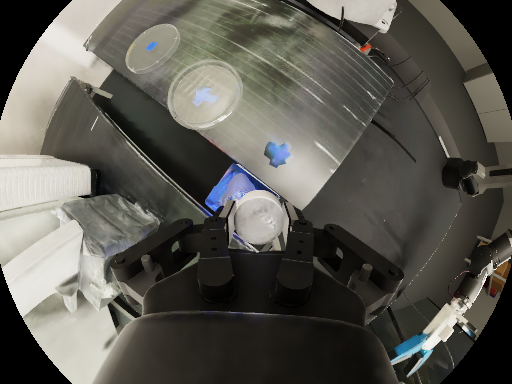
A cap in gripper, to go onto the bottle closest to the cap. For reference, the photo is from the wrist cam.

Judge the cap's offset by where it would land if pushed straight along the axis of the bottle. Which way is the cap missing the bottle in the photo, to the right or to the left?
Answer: It's missing it to the right.

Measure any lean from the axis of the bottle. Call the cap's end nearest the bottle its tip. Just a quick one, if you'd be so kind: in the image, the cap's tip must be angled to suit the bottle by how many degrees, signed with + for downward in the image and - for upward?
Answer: +4.9°

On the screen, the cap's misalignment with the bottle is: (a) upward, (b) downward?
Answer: (a) upward

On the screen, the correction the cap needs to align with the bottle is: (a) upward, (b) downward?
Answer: (b) downward
